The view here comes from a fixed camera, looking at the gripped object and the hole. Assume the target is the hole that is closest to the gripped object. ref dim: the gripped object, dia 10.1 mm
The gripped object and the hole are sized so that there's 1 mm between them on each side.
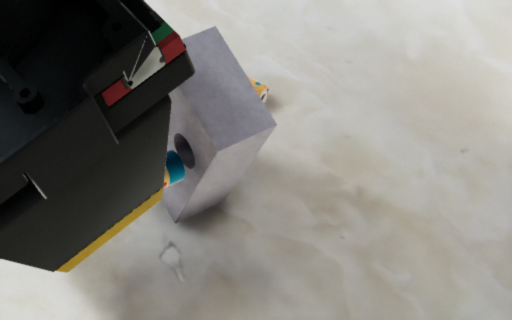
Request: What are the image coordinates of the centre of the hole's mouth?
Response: (184, 151)

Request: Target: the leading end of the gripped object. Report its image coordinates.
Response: (178, 164)

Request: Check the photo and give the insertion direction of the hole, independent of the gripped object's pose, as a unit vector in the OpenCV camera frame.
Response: [0.81, -0.38, 0.43]

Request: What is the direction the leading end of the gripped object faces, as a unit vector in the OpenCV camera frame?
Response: [0.81, -0.34, 0.48]

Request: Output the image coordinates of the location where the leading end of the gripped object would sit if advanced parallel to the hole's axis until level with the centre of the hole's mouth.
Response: (189, 159)

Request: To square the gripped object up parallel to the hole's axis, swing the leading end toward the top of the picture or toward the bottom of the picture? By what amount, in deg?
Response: 2° up

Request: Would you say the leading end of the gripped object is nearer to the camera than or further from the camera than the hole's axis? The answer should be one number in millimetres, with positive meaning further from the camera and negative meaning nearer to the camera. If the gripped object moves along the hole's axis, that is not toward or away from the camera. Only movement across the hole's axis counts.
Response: -1.1
